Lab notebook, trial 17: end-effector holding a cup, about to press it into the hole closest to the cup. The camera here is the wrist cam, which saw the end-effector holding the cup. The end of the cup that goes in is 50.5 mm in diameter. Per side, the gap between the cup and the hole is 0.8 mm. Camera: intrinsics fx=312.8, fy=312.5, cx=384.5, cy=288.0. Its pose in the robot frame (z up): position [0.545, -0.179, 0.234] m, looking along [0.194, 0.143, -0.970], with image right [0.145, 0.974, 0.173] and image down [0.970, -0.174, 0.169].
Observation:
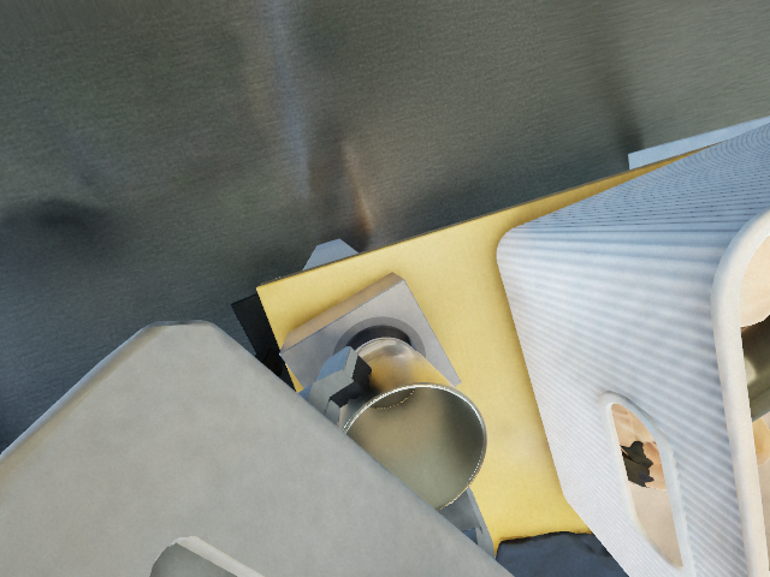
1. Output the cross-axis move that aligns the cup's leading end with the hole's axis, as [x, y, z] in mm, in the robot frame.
[-0.4, 0.3, 0.0]

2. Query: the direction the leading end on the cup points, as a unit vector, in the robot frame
[-0.05, 0.00, -1.00]

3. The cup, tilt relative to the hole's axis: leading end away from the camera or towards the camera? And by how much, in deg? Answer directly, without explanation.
2.8° towards

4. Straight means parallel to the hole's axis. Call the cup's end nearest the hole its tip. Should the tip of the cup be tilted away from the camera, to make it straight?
Yes
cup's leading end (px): (383, 372)
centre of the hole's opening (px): (379, 362)
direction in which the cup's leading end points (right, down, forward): [-0.18, -0.21, 0.96]
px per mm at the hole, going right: 1.5
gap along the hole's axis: 14 mm
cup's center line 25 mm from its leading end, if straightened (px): (390, 392)
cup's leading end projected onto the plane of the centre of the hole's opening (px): (379, 363)
